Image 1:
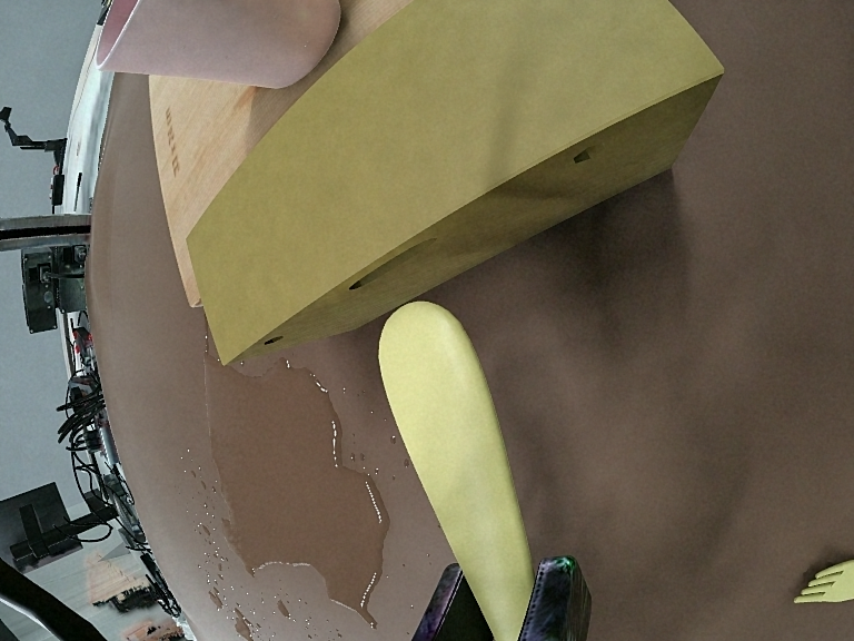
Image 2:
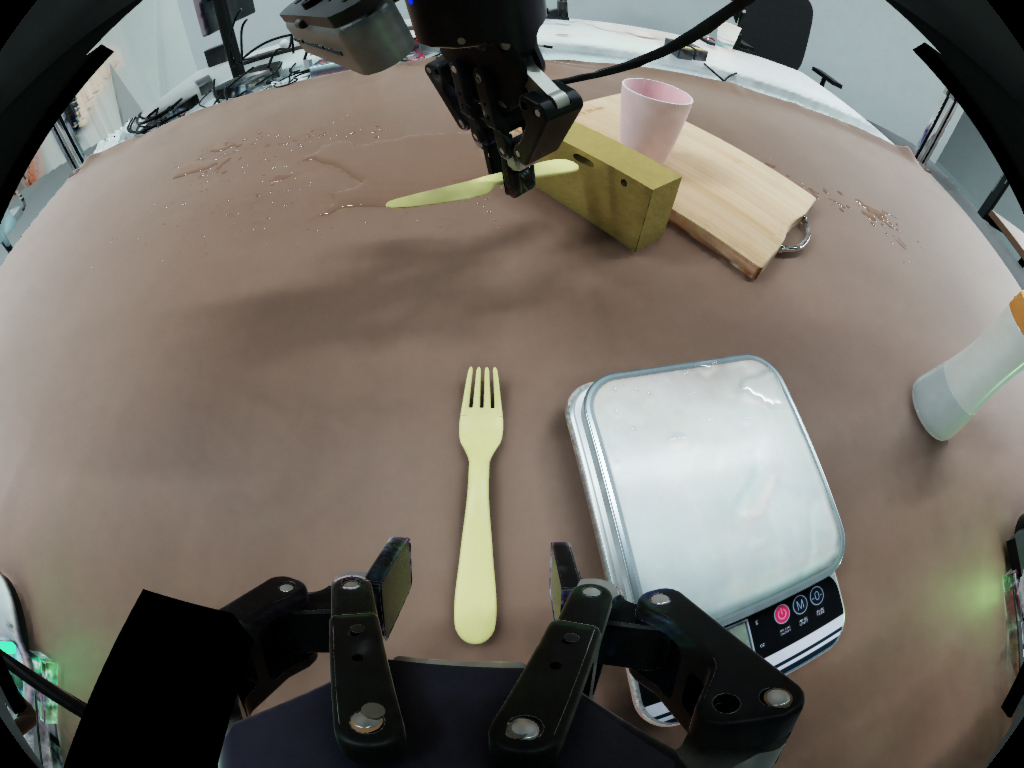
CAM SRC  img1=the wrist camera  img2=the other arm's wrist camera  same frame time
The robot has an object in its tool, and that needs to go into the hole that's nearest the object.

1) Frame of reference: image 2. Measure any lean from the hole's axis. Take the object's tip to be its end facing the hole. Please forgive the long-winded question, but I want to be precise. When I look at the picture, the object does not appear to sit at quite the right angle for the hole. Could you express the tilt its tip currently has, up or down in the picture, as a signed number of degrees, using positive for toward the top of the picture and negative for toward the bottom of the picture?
-8°

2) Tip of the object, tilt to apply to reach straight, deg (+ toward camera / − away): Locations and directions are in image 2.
6°

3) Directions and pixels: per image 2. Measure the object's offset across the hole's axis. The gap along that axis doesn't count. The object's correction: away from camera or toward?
Toward the camera.

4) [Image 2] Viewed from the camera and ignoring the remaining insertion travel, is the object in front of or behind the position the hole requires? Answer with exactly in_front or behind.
behind

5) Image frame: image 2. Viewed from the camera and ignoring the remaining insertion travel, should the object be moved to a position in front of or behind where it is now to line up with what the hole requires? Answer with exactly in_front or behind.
in_front
